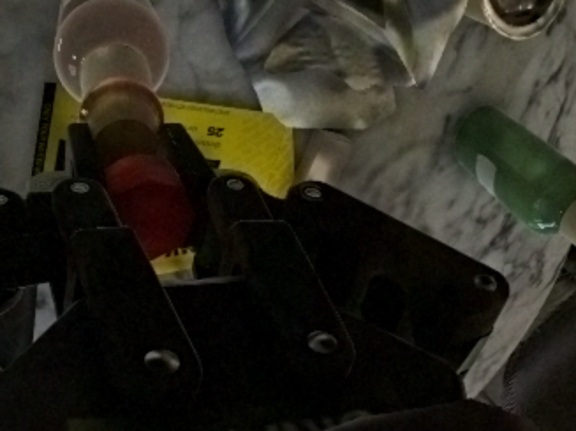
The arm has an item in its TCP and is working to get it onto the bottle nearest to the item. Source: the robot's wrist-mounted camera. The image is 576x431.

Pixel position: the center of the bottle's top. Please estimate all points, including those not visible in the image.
[125, 149]
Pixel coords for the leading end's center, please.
[137, 193]
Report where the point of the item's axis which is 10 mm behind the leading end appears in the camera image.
[145, 213]
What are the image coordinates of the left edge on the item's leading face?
[93, 202]
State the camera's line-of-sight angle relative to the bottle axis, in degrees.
27.4
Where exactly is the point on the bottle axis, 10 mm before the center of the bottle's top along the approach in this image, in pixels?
[127, 167]
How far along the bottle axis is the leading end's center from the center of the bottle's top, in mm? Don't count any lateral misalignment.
8.9 mm
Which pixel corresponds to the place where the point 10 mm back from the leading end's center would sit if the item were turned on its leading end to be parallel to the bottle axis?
[140, 214]
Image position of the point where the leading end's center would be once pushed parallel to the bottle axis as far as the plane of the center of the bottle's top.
[135, 176]
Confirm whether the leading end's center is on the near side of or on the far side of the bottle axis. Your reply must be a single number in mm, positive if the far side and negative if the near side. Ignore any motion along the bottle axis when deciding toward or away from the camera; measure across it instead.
9.1
